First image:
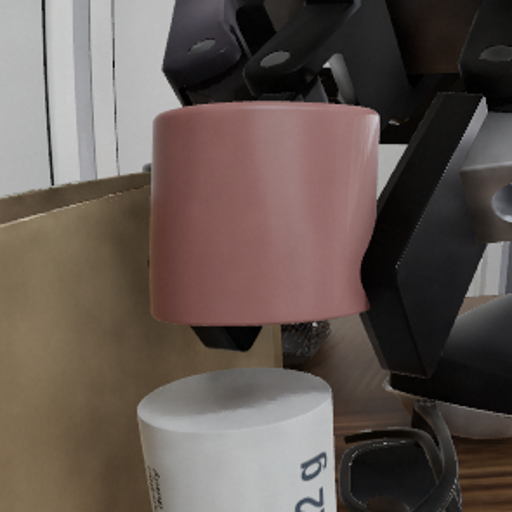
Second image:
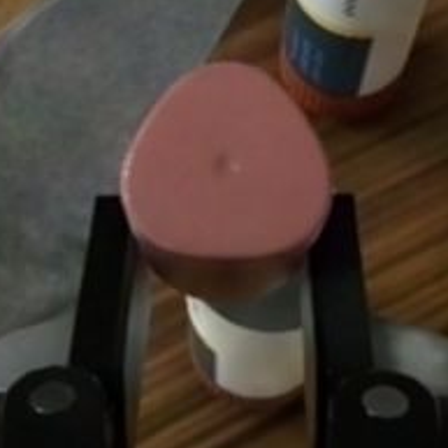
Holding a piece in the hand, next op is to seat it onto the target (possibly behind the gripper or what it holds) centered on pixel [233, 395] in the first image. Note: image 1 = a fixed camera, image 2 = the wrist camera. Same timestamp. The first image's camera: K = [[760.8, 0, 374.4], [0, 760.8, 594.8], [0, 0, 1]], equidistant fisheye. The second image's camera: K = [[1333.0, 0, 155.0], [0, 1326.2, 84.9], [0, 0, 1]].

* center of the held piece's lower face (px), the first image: (262, 306)
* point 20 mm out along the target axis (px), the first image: (222, 251)
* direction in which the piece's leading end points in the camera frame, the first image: [-0.01, 0.86, 0.51]
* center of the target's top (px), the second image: (270, 245)
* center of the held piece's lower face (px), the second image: (224, 208)
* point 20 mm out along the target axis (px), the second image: (276, 208)
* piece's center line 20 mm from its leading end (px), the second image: (226, 173)
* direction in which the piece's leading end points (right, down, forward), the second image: [0.04, 0.31, 0.95]
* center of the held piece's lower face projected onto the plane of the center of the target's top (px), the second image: (224, 232)
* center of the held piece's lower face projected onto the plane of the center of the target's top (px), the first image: (269, 405)

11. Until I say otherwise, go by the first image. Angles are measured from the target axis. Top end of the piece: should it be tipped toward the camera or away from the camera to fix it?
toward

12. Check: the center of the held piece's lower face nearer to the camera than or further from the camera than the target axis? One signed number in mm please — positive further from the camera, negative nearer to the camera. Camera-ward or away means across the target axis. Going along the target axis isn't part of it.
-5.7

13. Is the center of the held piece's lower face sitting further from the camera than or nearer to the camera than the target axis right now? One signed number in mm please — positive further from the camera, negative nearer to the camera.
-5.7

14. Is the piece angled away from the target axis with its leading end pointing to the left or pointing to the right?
left

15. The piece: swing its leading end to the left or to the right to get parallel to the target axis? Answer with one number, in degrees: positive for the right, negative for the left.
1.8

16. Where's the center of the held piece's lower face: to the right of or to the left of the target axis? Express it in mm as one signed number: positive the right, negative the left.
4.6

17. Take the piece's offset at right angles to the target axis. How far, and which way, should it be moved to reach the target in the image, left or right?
4.6 mm left
